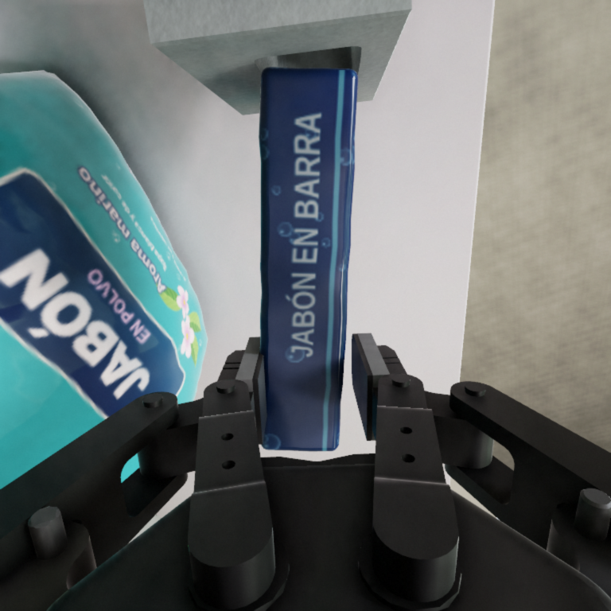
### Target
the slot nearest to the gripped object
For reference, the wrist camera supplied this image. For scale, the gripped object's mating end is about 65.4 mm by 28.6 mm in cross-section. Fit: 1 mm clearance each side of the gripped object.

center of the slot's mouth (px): (313, 81)
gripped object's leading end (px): (308, 89)
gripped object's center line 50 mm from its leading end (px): (304, 235)
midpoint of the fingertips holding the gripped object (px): (311, 366)
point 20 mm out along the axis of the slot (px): (318, 142)
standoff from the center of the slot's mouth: 2.7 mm
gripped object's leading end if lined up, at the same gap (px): (314, 89)
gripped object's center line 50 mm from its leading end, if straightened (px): (320, 234)
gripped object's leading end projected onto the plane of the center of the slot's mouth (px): (308, 81)

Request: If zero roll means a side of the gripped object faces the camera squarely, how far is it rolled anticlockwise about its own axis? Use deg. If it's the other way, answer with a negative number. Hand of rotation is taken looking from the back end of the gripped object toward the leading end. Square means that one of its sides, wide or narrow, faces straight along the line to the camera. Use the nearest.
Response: 0

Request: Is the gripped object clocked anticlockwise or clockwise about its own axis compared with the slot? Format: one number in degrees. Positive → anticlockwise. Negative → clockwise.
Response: -4

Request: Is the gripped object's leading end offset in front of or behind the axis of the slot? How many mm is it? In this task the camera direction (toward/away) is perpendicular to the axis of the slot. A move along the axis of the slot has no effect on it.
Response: in front, 0.9 mm
